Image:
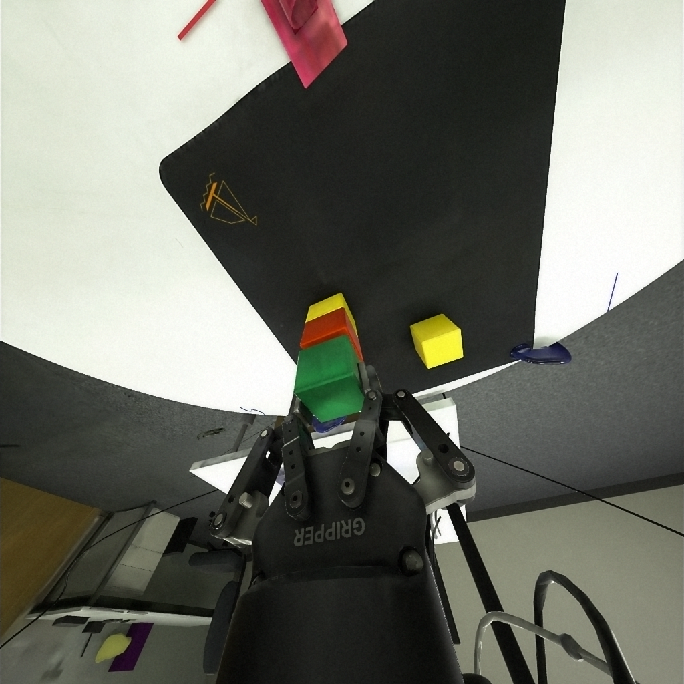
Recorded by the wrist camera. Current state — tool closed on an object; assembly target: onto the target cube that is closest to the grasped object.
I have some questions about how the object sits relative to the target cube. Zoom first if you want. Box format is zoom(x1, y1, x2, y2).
zoom(250, 280, 390, 420)
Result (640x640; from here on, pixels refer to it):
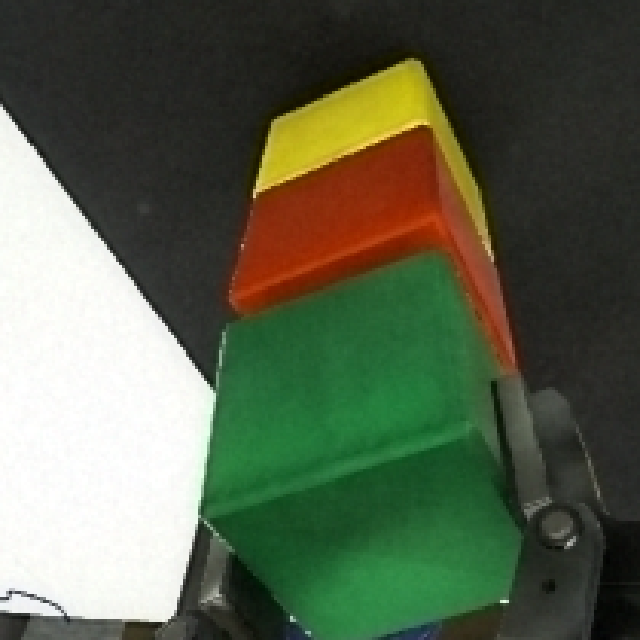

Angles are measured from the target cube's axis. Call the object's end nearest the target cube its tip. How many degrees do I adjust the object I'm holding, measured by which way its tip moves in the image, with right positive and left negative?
2°

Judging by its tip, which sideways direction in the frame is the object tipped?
Left

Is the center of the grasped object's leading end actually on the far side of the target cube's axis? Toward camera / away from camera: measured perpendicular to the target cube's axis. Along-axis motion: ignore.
yes

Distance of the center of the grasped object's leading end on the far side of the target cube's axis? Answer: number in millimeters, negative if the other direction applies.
2.9

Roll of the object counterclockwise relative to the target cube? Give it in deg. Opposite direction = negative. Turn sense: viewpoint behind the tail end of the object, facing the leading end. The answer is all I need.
-1

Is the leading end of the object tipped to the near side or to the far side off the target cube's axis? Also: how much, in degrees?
near side, 6 degrees

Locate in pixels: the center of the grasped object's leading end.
(377,362)

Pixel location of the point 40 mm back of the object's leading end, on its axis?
(385,510)

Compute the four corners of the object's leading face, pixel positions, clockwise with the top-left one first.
(222,321), (442,241), (517,399), (323,462)

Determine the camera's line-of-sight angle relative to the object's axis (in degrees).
43 degrees

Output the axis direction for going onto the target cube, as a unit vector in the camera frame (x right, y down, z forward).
[-0.04, -0.53, 0.84]

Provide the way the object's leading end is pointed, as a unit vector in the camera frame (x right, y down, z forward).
[-0.07, -0.61, 0.79]

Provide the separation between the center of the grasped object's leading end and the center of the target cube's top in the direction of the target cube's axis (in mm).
3.1 mm

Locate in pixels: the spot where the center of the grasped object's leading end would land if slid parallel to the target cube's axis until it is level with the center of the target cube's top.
(377,353)
